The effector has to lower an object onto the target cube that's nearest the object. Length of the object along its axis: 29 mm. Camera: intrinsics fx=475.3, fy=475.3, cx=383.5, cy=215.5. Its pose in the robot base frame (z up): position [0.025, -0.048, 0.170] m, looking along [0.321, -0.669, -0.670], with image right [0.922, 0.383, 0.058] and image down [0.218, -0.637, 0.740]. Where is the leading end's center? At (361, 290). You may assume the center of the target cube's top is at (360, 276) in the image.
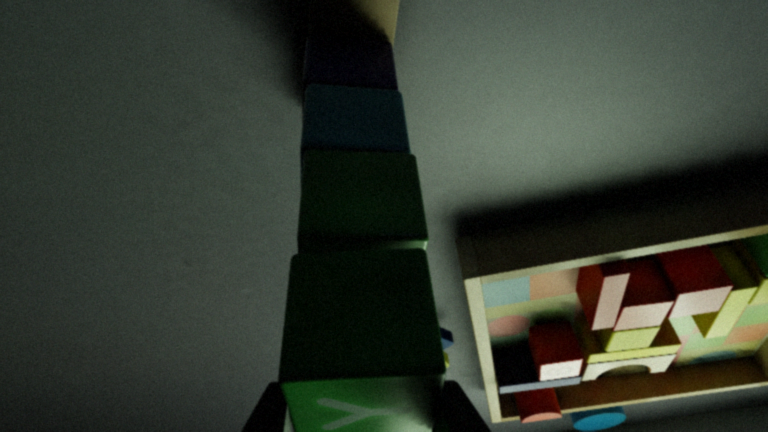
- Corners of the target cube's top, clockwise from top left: (296, 235), (431, 238), (412, 308), (300, 308)
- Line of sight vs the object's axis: 52°
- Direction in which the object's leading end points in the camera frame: [-0.06, -0.69, 0.72]
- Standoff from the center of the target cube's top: 0.0039 m
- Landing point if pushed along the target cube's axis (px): (360, 276)
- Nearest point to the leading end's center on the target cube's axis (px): (361, 289)
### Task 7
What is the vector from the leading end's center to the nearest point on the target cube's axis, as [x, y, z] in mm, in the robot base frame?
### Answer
[-0.1, 0.3, 0.0]
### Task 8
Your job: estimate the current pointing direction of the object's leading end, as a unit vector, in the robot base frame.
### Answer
[0.02, -0.07, -1.00]
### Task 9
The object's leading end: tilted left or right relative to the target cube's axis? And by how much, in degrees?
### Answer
0°
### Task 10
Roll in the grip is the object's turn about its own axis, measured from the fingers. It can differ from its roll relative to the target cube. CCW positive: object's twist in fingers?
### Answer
+5°
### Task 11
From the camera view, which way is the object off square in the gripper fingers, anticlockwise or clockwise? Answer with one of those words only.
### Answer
anticlockwise
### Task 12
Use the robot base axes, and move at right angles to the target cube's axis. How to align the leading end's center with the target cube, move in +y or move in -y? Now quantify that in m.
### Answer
+y, 0.0003 m
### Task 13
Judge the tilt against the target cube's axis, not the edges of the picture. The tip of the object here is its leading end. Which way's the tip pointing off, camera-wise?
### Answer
Away from the camera.
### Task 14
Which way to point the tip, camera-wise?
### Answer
Toward the camera.
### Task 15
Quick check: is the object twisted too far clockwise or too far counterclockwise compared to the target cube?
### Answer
counterclockwise
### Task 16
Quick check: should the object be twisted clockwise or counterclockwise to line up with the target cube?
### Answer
clockwise
